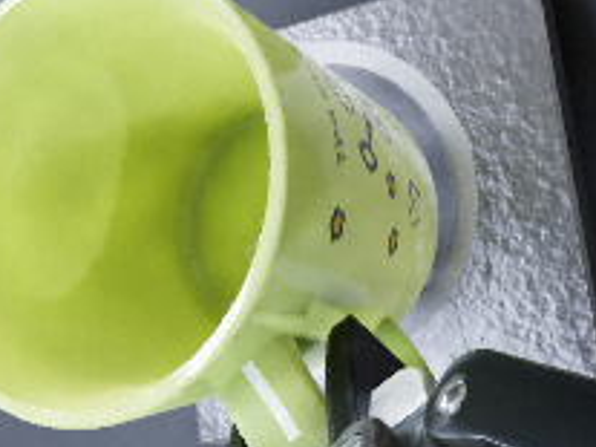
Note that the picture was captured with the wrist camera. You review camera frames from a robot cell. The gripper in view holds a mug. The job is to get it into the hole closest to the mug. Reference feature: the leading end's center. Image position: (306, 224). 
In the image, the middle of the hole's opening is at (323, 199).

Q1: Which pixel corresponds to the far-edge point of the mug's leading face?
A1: (189, 225)
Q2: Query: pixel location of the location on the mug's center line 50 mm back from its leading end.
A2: (214, 206)
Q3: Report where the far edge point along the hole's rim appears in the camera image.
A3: (210, 203)
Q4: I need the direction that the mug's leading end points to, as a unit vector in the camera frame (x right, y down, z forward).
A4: [0.35, 0.14, 0.93]
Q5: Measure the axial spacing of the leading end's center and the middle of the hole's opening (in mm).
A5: 8 mm
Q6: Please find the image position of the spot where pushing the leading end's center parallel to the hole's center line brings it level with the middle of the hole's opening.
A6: (318, 223)
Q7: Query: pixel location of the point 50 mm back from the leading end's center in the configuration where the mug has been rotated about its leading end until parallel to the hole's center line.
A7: (205, 230)
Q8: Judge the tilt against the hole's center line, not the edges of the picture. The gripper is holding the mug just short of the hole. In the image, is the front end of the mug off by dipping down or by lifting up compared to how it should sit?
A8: down
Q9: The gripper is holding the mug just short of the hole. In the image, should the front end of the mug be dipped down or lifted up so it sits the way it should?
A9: up
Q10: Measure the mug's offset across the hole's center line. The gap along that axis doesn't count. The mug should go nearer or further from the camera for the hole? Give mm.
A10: Nearer, 2 mm.
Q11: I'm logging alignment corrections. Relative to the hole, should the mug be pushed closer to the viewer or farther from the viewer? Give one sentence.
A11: It should be pushed closer to the viewer.
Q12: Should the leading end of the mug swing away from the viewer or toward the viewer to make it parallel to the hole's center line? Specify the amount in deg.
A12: Toward, 3 deg
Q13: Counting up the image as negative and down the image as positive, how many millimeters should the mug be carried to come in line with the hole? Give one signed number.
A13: -7 mm
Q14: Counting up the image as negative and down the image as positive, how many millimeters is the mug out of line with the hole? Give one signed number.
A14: +7 mm
